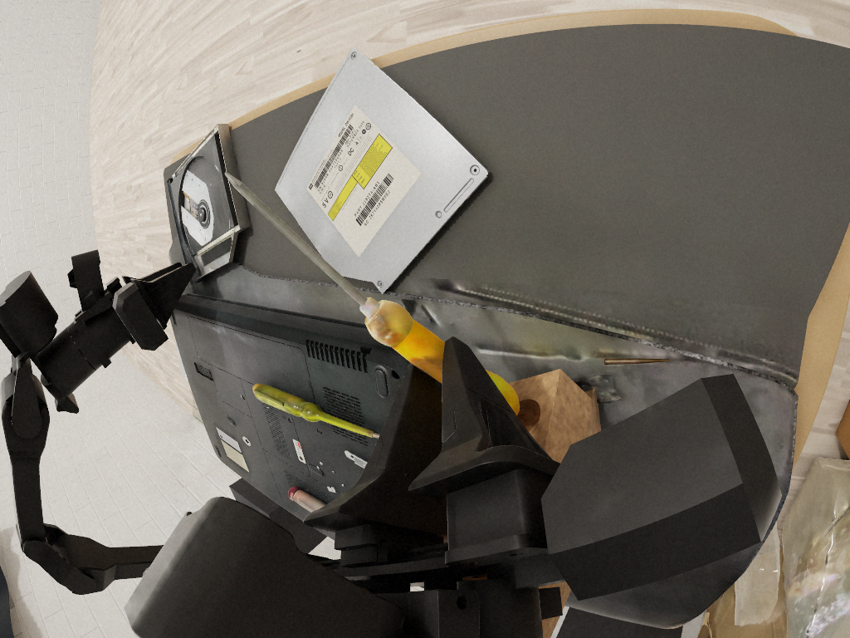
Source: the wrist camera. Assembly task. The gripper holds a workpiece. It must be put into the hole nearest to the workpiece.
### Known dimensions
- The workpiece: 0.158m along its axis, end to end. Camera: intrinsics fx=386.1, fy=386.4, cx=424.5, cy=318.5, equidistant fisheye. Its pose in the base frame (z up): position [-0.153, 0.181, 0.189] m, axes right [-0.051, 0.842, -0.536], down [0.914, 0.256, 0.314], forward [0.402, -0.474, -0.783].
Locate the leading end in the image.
(510, 412)
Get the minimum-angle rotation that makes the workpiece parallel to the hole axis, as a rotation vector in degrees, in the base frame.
[0, 1, 0]
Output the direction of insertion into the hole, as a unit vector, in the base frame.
[0.64, 0.60, -0.48]
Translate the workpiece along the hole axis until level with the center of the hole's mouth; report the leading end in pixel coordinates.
(512, 414)
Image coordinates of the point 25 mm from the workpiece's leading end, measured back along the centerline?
(475, 385)
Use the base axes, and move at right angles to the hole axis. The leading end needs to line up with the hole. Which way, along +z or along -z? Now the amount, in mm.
4.2 mm +z
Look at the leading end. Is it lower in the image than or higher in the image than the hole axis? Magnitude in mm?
0.0 mm
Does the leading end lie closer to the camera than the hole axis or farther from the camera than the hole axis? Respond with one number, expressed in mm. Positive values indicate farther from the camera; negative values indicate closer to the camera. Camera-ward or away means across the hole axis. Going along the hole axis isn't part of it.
6.8
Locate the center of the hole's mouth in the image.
(520, 420)
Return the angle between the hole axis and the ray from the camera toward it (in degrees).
49
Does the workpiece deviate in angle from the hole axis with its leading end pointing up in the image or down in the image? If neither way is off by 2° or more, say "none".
none
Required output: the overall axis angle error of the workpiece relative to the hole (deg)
1
